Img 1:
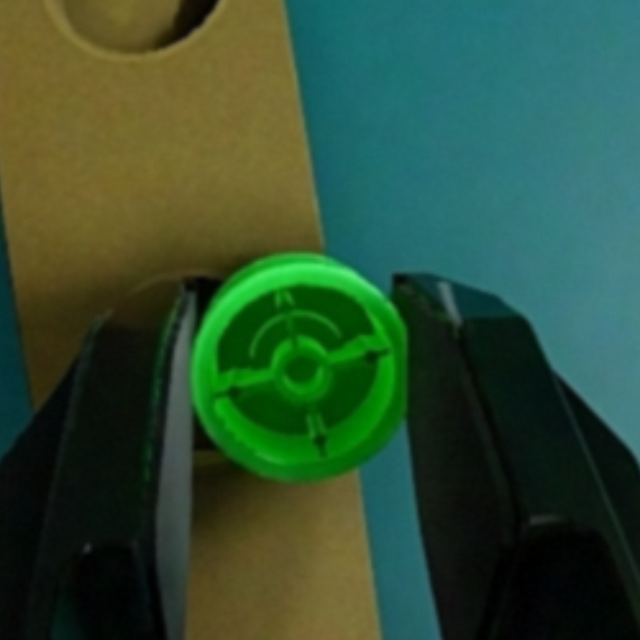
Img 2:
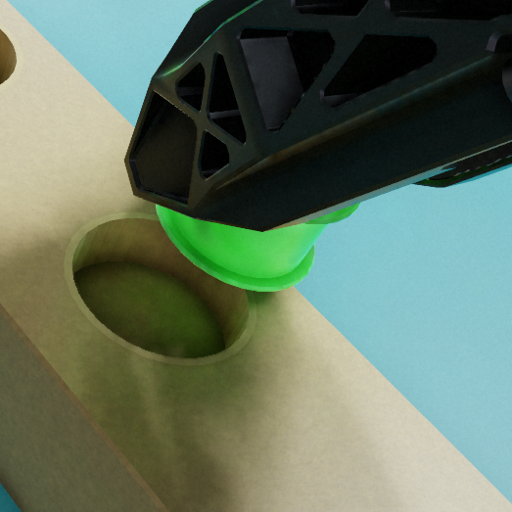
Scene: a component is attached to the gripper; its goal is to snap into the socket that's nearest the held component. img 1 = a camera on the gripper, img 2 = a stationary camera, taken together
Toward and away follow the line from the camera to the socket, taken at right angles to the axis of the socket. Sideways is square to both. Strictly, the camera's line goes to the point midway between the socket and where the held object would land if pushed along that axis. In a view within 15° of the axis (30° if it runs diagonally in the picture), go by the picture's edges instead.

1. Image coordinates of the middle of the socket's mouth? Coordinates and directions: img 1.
x=195, y=372
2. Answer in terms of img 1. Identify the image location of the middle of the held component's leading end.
x=296, y=350
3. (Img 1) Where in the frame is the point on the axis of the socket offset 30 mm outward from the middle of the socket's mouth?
x=171, y=409
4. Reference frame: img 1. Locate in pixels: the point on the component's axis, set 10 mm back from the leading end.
x=300, y=365
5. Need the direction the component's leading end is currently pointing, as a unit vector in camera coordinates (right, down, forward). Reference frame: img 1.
[-0.02, -0.06, 1.00]
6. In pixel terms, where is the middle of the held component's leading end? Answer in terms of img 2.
x=234, y=223
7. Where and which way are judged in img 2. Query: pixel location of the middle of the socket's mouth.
x=161, y=284
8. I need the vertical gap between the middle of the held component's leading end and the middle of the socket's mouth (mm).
6
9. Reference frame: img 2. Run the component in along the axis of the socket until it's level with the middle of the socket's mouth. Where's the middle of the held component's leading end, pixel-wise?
x=221, y=249
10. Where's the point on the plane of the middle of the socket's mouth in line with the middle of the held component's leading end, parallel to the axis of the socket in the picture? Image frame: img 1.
x=295, y=346
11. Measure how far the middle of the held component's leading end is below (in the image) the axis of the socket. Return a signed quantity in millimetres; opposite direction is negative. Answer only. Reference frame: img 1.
-4
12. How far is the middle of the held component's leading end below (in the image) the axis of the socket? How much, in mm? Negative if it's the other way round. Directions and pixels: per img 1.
-4
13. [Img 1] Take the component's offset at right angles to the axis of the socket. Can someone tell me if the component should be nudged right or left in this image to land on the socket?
It should be nudged left.
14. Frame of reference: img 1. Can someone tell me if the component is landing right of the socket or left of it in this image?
It's landing right of it.
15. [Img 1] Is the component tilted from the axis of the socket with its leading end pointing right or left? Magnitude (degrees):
1° left
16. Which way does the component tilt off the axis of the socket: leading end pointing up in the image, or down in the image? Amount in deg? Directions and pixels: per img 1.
5° up
